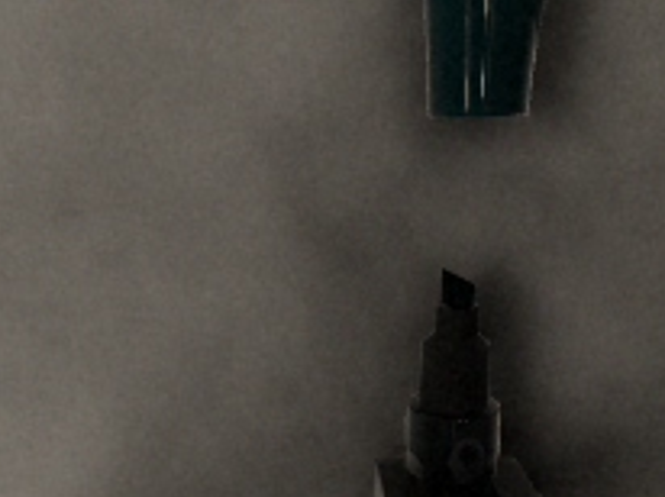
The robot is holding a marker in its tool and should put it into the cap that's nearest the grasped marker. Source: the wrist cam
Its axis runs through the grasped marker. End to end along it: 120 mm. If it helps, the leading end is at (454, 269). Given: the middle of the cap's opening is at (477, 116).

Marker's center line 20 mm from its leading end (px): (449, 380)
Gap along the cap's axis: 26 mm
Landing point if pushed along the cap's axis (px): (457, 116)
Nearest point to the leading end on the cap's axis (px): (473, 267)
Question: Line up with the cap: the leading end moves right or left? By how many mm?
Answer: 3 mm right
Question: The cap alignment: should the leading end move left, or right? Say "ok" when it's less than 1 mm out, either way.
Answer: Right
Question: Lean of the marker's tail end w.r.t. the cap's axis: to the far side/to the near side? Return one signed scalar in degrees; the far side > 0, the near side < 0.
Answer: -0.3
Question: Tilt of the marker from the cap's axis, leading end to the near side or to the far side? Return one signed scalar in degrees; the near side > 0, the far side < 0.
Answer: -0.3
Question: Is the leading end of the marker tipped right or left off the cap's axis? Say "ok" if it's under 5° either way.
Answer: ok
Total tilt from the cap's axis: 0.8°
